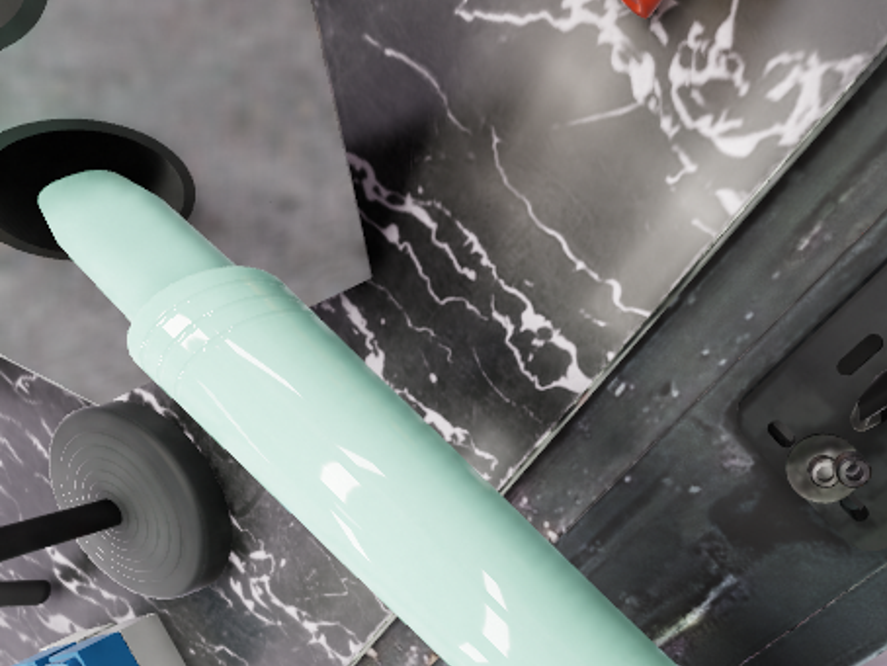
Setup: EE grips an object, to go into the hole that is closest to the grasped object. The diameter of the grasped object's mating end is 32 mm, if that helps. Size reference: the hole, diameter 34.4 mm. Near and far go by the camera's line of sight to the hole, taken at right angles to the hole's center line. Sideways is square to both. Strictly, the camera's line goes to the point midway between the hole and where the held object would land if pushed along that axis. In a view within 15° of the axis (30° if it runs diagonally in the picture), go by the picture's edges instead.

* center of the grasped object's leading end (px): (88, 199)
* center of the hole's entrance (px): (94, 197)
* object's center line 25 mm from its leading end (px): (177, 285)
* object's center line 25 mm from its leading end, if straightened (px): (167, 290)
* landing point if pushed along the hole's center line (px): (69, 176)
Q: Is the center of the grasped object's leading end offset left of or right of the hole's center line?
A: left
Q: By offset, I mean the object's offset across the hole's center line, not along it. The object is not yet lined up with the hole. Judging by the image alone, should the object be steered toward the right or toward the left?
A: Toward the right
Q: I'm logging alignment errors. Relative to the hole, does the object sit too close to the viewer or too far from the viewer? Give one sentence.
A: It sits too close to the viewer.
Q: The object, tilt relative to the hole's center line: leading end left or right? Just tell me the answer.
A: left
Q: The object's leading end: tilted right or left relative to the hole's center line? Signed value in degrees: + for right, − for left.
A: -5
